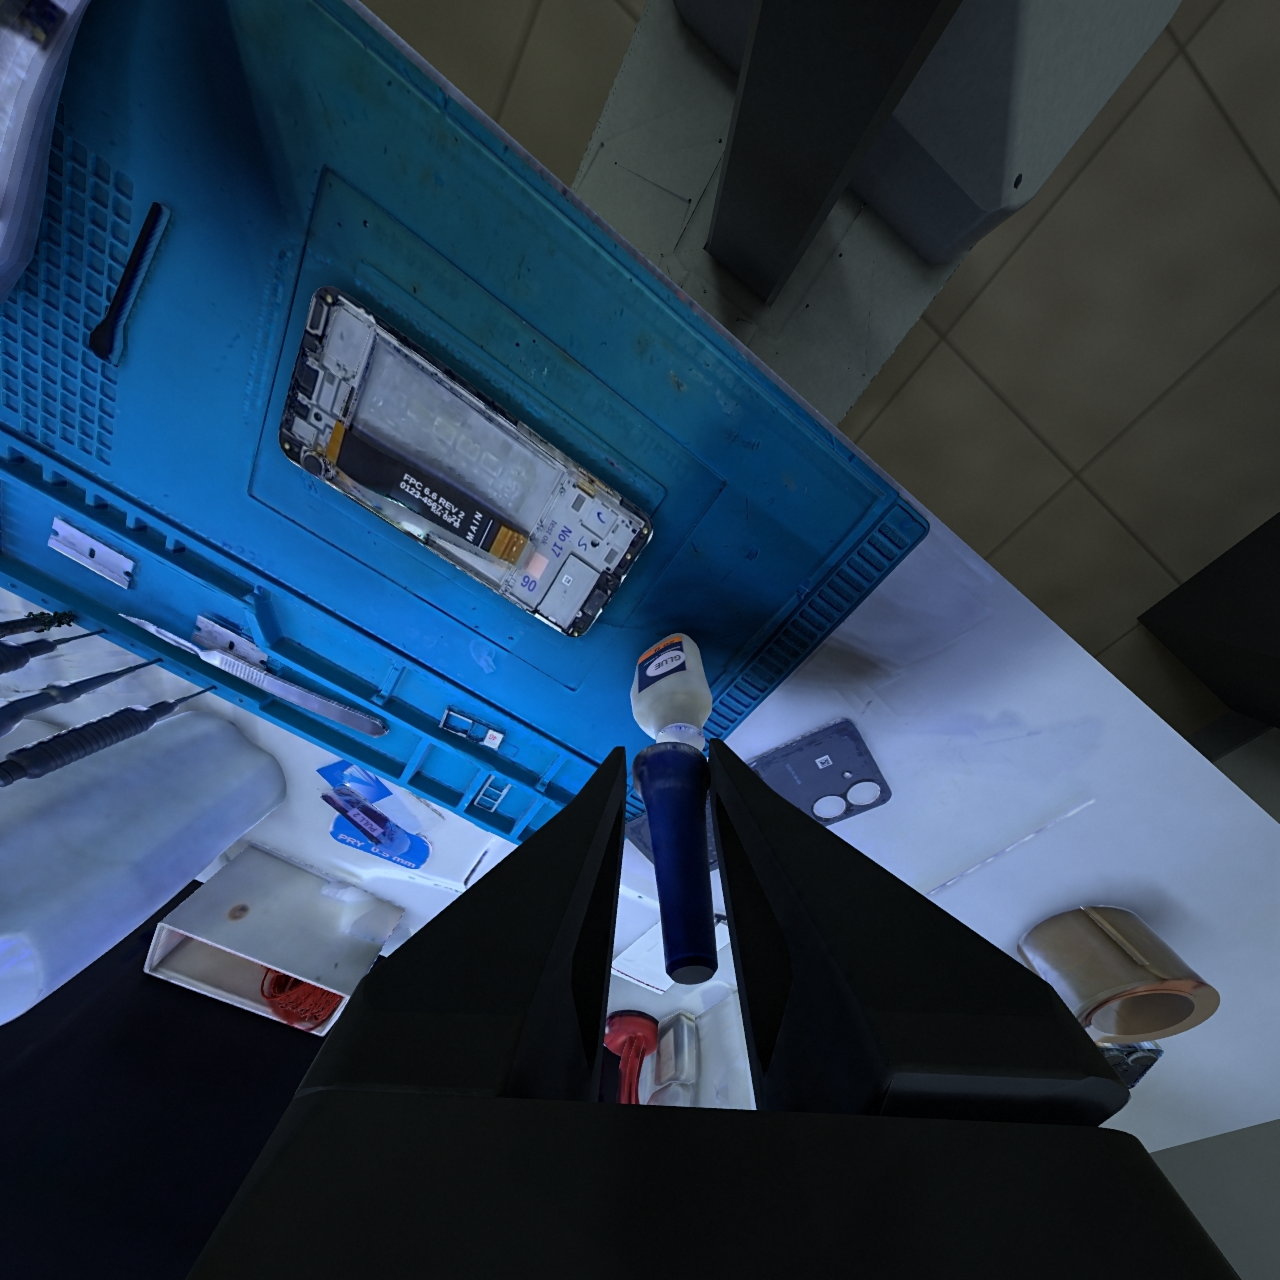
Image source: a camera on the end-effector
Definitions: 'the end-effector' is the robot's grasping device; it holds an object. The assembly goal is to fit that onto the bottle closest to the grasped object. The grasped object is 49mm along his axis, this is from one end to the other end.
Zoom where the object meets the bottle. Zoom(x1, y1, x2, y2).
zoom(400, 570, 870, 1040)
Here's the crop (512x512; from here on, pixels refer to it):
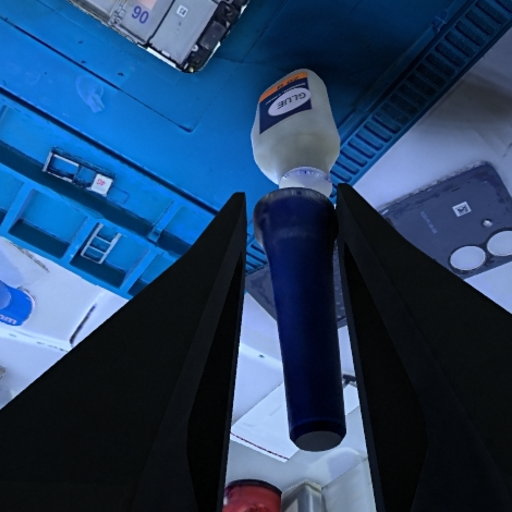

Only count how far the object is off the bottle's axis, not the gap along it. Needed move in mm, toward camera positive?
-10.0 mm

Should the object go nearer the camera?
No

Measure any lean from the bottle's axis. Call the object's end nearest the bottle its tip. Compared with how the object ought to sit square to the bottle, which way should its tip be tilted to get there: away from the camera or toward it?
Away from the camera

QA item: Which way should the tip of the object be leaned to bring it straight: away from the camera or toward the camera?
The tip should be leaned 6° away from the camera.
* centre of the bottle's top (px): (305, 187)
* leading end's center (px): (293, 214)
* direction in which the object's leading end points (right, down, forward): [-0.02, -0.48, 0.88]
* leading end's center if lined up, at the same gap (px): (309, 242)
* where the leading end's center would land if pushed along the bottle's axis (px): (291, 163)
